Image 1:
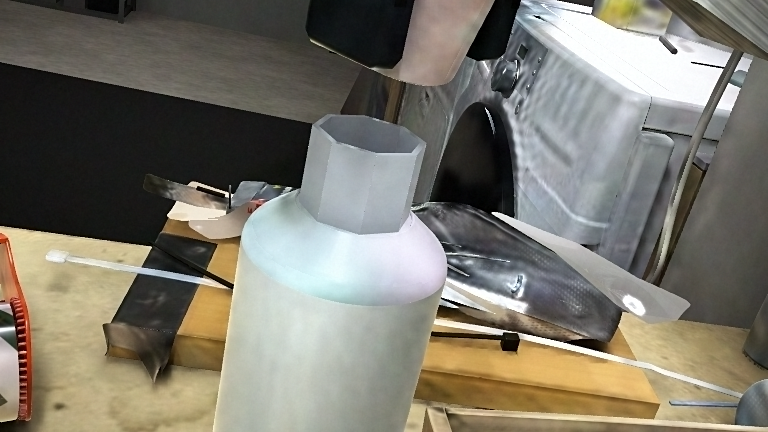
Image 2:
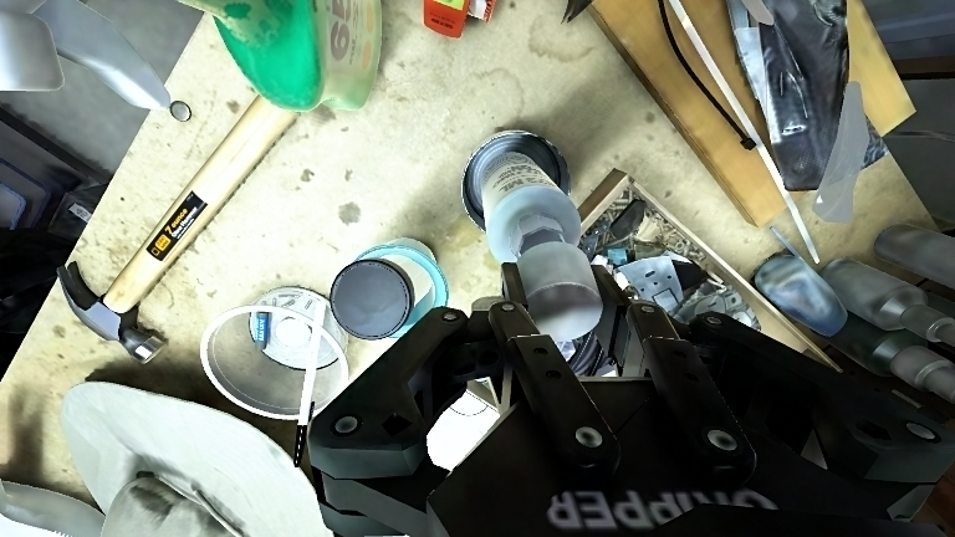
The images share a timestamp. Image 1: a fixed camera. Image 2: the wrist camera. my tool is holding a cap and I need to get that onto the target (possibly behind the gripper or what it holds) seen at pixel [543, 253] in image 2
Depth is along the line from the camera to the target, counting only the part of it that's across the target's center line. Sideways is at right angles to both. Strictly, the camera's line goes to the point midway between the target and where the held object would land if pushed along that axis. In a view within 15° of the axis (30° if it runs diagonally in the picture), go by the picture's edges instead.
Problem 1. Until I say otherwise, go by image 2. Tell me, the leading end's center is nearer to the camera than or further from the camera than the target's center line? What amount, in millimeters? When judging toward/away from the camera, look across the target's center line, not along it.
0.0 mm

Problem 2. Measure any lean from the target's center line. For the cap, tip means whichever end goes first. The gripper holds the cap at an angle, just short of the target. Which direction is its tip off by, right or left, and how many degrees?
Right, 8.0 degrees

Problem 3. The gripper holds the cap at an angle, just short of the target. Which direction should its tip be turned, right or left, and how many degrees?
Left, 8.0 degrees

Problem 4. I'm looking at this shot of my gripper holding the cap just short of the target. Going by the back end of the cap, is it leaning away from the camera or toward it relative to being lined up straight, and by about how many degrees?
Away from the camera, 14.5°

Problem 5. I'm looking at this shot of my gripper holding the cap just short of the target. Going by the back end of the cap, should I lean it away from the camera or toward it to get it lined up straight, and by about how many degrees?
Toward the camera, 14.5°
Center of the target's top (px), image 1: (370, 133)
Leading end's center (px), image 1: (388, 43)
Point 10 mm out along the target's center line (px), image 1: (378, 92)
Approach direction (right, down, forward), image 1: [-0.20, 0.89, 0.41]
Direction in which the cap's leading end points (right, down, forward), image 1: [-0.39, 0.73, 0.56]
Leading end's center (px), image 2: (550, 271)
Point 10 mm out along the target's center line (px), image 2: (547, 261)
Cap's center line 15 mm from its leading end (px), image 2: (556, 296)
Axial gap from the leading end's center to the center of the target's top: 21.4 mm
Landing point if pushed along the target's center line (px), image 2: (542, 253)
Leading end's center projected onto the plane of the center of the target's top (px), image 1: (369, 134)

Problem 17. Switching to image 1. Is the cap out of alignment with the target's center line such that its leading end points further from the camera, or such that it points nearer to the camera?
Further

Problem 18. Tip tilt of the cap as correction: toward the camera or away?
As correction, the tip should be tilted 11.3° toward the camera.
